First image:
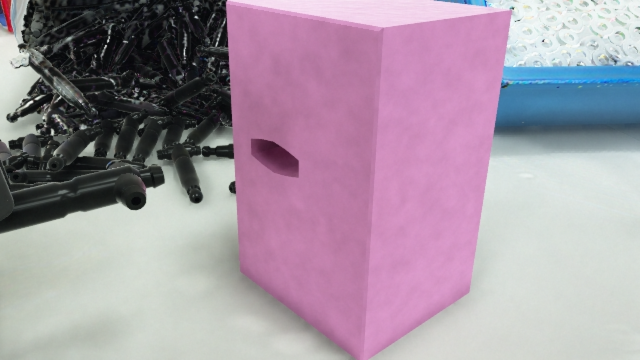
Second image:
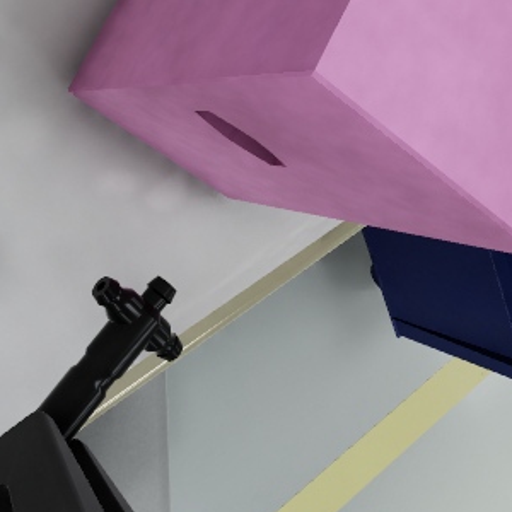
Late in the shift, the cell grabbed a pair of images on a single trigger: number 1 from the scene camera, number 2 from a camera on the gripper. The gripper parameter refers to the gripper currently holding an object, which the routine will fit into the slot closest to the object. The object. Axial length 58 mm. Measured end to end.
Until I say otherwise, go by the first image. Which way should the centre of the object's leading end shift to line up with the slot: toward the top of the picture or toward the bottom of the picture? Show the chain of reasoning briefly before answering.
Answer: Leading end at [161, 174], slot at [273, 157]
Gap along the axis ≈ 32.7 mm
Pushed straight in, it lands at [269, 144]
Its miss has a component of 13.3 px toward the top of the picture
Scale that way ≈ 3.57 px/mm
Offset = 13.3 / 3.57 = 3.7 mm
Answer: Down
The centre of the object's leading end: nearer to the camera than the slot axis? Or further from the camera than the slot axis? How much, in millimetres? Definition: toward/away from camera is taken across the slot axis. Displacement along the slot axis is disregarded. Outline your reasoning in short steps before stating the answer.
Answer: The first image: leading end at [161, 174], slot at [273, 157]
The second image: leading end at [167, 283], slot at [240, 139]
Let g be the gap along the axis, d the offset away from the first image's camera, and s the offset downward in the first image
s ≈ -3.7 mm
In the first image it looks 27.4 mm out along the axis: 0.83 g + 0.56 d + 0.01 s = 27.4
In the second image it looks 0.1 mm across the axis (right is positive): -0.99 d - 0.13 s = 0.1
Solving: g = 32.8 mm, d = 0.4 mm
Answer: Further, 0.4 mm
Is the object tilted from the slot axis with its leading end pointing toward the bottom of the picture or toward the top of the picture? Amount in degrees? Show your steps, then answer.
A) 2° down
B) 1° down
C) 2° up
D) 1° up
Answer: Leading end at [161, 174]
30 mm back along its center line: [27, 207]
If it were straight, that would be at [31, 210]
The difference has a component of 4.5 px toward the top of the picture
At about 4.65 px/mm, that's 4.5 / 4.65 = 1.0 mm
Its back end leans asin(1.0 / 30) = 2° that way, so its leading end points toward the bottom of the picture
Answer: A
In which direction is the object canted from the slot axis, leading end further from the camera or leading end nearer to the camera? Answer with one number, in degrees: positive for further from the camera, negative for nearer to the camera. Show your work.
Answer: If it were straight, the object would be seen about 67° from end-on
It's seen about 79° from end-on
Its back end leans 79 - 67 = 12° further from the camera, so its leading end points nearer to the camera
Answer: -12
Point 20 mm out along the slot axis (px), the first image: [212, 175]
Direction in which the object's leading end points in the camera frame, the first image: [0.86, -0.25, 0.44]
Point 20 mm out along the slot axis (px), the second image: [195, 226]
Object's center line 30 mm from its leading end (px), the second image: [65, 410]
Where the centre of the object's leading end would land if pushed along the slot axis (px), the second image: [243, 134]
